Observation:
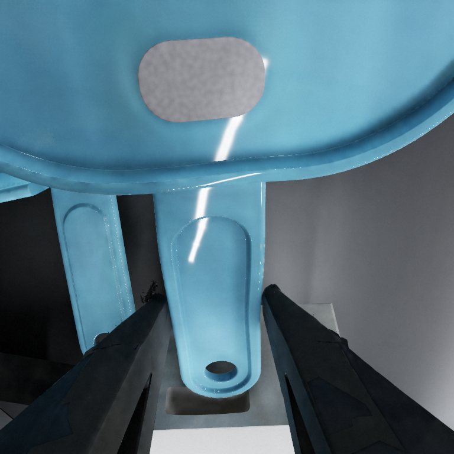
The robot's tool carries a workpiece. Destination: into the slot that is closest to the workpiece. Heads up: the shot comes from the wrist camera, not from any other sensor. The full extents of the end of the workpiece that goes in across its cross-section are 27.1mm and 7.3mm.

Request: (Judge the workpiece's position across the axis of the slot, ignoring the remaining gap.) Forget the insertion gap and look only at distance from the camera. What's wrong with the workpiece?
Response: Too far from the camera.
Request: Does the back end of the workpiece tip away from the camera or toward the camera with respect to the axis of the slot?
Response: away
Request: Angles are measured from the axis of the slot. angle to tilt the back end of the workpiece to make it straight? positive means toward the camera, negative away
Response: +14°
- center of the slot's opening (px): (207,400)
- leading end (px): (221,390)
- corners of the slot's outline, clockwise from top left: (166,387), (248,384), (250,413), (164,416)
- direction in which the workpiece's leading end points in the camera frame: [0.01, 0.81, 0.59]
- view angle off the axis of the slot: 16°
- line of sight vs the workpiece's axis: 31°
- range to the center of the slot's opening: 14.8 cm
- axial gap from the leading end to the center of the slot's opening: 1.1 mm
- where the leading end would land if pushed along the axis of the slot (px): (221,391)
